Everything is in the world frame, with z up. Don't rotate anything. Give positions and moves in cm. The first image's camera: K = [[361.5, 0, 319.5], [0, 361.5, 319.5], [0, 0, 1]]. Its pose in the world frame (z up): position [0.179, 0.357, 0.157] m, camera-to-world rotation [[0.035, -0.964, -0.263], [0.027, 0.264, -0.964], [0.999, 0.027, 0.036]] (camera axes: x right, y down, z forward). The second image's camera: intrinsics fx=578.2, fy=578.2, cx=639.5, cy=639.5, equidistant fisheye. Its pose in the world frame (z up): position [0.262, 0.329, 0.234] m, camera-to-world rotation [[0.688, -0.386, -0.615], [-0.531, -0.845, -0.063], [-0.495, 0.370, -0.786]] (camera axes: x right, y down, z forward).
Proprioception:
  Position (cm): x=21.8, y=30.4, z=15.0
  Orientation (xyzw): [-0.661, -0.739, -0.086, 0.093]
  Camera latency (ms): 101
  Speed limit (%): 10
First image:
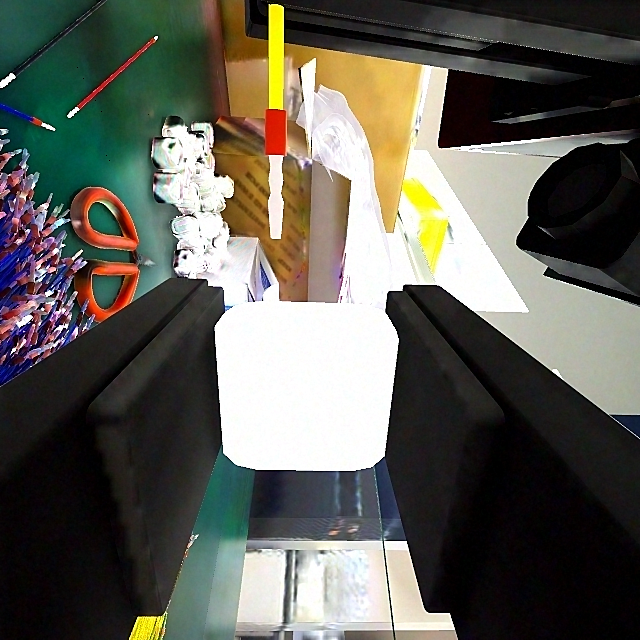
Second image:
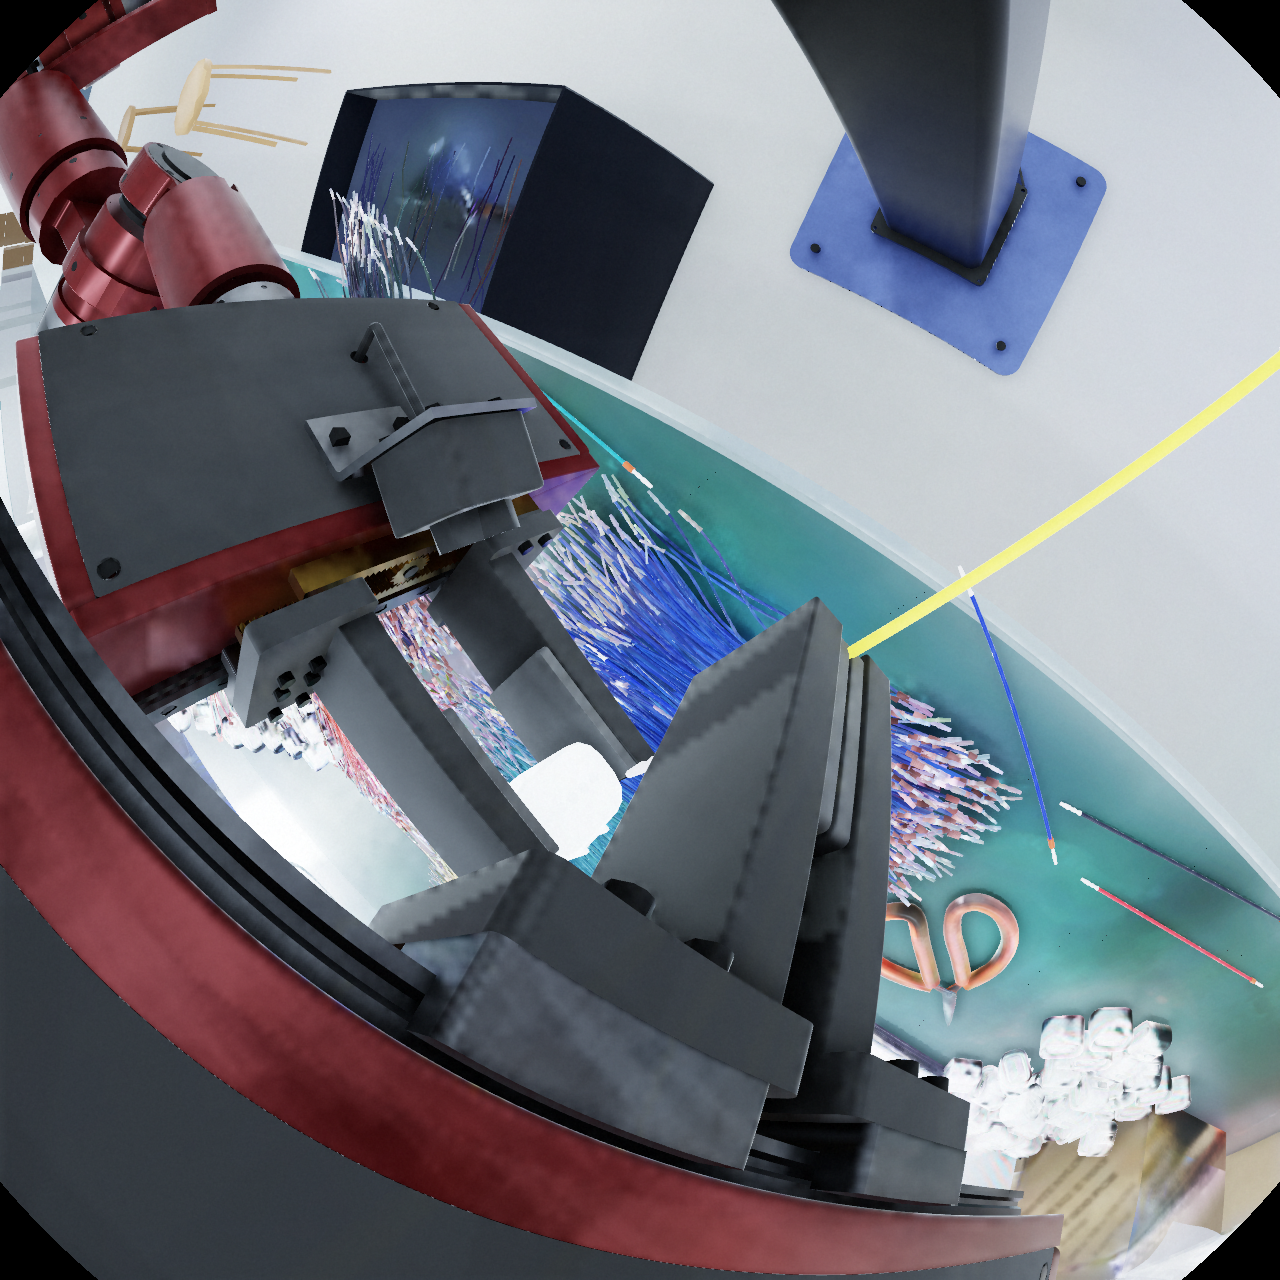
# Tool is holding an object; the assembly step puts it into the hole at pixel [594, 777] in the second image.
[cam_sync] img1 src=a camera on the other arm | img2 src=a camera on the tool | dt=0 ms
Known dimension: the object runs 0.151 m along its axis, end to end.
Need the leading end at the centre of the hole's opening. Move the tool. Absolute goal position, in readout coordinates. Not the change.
x=20.5, y=30.5, z=14.7
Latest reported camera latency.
101 ms
